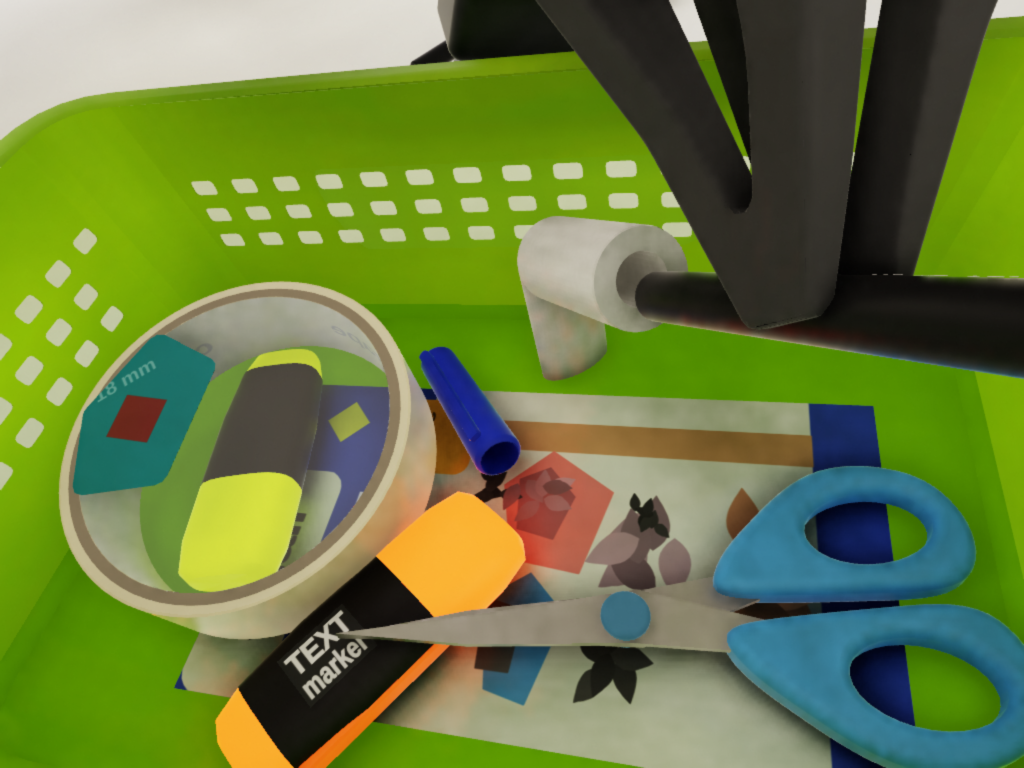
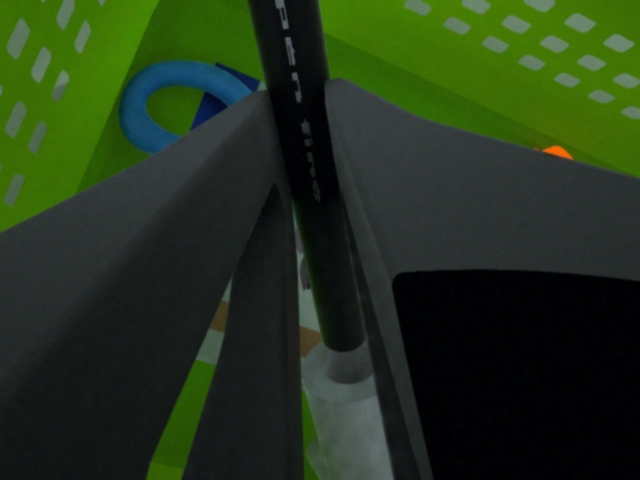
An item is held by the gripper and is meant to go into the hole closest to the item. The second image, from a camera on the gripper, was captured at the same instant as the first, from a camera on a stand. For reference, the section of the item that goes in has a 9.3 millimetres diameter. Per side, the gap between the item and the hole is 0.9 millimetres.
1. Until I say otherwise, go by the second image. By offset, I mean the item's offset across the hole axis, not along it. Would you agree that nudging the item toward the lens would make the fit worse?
No
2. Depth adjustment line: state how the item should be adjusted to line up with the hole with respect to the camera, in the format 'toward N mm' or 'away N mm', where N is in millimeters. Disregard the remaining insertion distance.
toward 2.5 mm
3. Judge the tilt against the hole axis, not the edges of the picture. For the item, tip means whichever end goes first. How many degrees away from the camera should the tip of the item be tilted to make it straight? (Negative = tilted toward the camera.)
-6°
